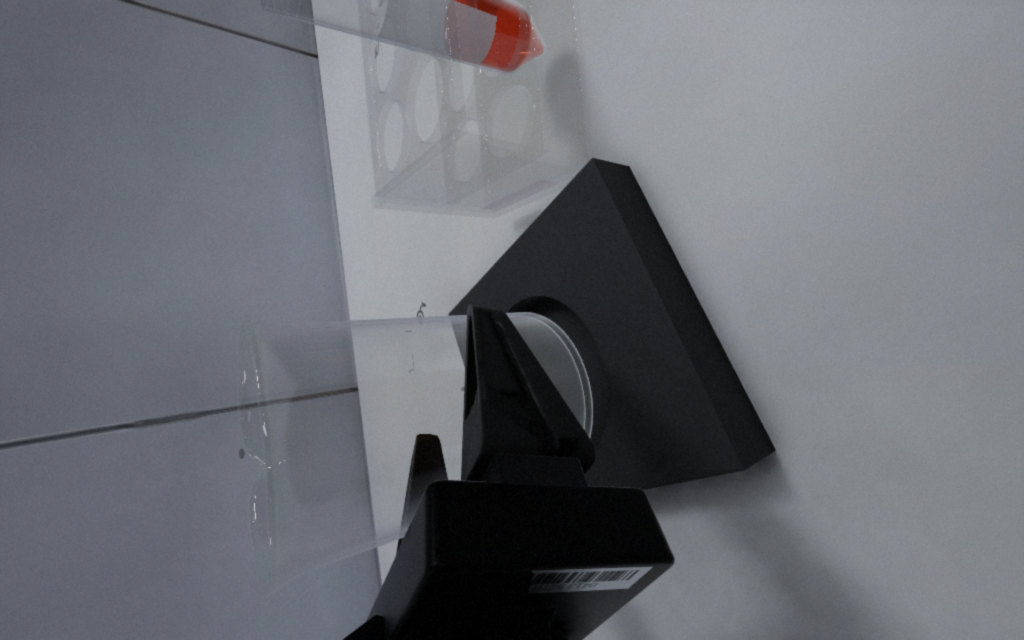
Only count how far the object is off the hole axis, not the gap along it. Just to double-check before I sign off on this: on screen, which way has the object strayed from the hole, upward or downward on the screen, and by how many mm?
Downward, 5.0 mm
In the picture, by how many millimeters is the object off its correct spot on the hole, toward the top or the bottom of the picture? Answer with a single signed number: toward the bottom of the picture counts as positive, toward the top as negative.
+5.0 mm
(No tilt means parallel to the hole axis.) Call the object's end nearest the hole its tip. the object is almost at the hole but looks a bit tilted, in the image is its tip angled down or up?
its tip is angled down.
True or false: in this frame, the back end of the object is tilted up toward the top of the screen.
True
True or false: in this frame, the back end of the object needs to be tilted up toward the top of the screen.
False
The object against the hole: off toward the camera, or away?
toward the camera
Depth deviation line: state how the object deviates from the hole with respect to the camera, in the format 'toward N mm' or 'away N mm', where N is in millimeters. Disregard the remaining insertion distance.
toward 4.1 mm
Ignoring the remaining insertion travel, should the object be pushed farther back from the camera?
Yes.
